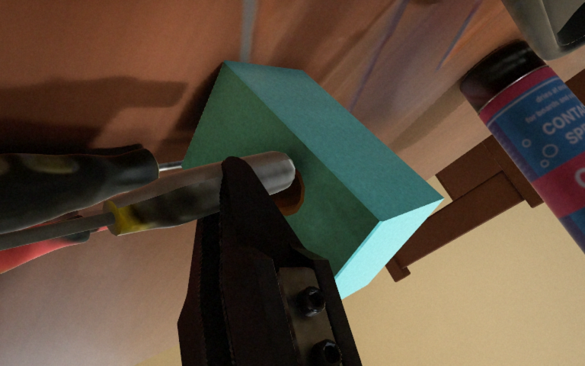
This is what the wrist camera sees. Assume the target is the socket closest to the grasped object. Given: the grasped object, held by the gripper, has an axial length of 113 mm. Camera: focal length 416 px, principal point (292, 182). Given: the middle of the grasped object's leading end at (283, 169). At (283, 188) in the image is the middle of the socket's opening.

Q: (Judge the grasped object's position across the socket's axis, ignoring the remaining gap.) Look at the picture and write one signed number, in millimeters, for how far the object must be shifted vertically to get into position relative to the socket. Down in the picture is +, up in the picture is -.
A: +6.1 mm
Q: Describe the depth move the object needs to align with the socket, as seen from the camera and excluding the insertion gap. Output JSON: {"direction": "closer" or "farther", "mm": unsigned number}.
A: {"direction": "farther", "mm": 6.1}
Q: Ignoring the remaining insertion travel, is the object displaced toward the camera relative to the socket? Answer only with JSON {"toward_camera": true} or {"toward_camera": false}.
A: {"toward_camera": true}
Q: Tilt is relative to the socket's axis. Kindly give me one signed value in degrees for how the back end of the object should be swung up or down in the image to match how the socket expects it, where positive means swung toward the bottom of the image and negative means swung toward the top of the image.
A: -4°
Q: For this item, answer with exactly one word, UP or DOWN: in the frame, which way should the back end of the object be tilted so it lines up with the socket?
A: UP
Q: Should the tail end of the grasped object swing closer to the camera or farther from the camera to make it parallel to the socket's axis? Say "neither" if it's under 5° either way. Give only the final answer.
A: neither
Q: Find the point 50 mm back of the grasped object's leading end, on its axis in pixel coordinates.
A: (137, 207)
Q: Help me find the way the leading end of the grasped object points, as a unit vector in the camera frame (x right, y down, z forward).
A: [0.62, -0.19, 0.76]
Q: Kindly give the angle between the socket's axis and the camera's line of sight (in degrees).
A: 43°
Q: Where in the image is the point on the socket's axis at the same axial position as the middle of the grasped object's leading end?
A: (273, 190)
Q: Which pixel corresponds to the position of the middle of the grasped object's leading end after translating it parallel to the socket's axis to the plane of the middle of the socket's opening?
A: (294, 167)
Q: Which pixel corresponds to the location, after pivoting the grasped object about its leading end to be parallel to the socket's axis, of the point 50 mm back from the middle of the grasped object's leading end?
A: (130, 190)
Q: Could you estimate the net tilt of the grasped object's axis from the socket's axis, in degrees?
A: 5°
